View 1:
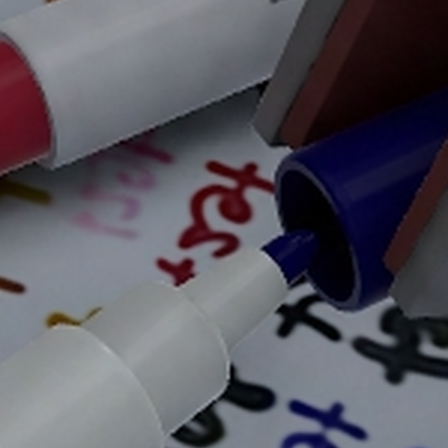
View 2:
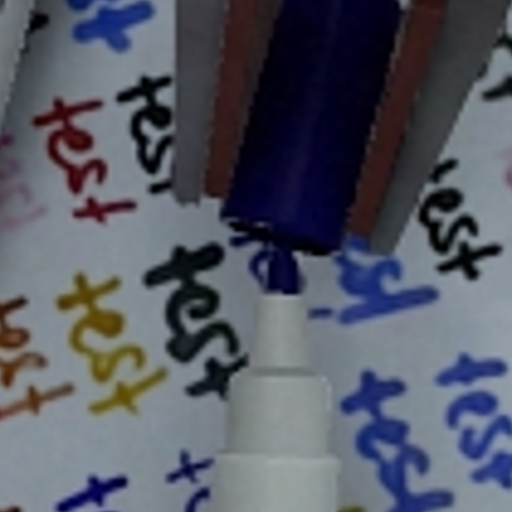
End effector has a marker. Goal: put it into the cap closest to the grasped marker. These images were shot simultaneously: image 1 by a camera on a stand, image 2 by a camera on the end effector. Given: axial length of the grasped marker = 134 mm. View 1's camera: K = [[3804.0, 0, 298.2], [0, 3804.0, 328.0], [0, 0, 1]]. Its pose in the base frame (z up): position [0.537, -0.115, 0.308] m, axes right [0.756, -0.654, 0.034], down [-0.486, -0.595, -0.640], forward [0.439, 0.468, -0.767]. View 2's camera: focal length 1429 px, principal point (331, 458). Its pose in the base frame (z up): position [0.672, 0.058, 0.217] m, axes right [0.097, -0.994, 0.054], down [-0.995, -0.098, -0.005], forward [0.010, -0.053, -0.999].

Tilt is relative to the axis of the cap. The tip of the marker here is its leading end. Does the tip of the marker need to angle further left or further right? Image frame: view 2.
Further right

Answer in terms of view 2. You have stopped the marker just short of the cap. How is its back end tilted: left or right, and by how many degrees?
Right, 13°

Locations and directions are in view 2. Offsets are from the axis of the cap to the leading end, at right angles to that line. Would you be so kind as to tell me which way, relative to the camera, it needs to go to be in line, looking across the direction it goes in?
Away from the camera

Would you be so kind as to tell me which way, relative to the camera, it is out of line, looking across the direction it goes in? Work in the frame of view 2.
Toward the camera

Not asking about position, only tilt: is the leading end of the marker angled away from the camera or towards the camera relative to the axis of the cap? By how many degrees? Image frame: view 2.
Towards, 2°

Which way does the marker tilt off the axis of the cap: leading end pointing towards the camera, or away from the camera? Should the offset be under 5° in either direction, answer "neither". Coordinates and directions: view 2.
neither

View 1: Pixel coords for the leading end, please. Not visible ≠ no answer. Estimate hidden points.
(317, 234)

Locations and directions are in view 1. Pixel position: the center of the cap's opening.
(316, 236)

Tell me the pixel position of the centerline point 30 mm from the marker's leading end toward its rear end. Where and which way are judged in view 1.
(81, 412)

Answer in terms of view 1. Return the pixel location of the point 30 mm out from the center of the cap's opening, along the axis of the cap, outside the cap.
(38, 359)

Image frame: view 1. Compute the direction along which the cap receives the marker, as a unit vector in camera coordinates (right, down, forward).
[0.85, -0.39, 0.35]

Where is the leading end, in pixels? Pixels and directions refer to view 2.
(284, 241)

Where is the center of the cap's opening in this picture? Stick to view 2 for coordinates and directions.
(279, 238)

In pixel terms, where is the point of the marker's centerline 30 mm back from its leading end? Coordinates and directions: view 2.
(275, 479)

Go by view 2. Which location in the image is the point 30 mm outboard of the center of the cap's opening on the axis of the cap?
(217, 468)

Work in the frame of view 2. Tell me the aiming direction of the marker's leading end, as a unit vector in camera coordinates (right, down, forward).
[0.04, -1.00, -0.04]

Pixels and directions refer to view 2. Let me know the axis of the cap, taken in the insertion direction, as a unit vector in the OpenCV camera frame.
[0.26, -0.97, 0.01]

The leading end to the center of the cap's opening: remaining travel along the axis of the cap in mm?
0 mm

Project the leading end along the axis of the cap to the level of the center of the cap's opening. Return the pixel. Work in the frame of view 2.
(284, 238)

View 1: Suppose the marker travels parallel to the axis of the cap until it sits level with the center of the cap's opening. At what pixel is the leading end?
(320, 233)
